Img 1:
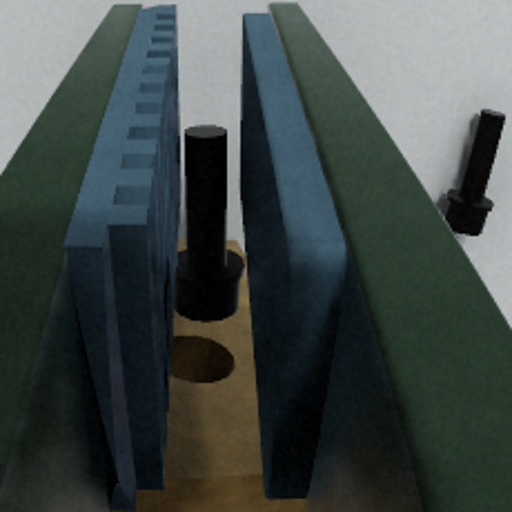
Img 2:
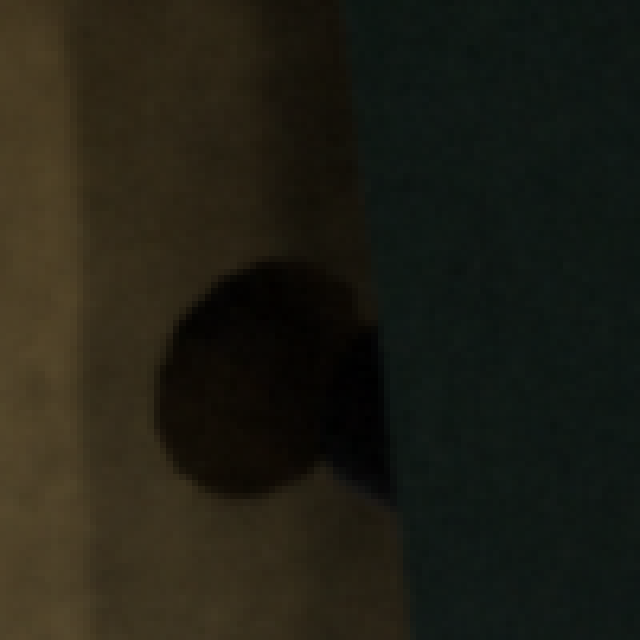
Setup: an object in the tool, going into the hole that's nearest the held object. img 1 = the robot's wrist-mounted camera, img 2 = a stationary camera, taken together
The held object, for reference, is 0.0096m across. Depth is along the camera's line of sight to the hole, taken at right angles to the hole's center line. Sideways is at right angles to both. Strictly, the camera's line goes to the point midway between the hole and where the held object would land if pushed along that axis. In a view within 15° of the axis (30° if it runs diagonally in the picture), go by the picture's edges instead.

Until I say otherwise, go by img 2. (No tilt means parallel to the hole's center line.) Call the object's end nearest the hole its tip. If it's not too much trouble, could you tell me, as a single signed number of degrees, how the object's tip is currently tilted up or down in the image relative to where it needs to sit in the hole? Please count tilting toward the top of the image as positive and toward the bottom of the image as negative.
-5.3°
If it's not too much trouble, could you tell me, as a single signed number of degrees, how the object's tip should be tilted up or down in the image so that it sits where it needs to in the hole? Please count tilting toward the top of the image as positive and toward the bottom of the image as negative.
+5.3°
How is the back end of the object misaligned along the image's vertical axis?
Tilted up
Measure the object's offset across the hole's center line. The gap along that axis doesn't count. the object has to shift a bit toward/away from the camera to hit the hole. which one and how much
away, 1.5 mm
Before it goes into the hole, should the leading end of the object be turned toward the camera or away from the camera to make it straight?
away
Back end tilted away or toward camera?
away
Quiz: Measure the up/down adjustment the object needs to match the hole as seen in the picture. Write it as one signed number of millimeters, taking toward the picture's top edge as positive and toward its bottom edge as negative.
-2.1 mm
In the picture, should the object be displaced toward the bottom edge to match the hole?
Yes
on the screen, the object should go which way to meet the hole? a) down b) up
a
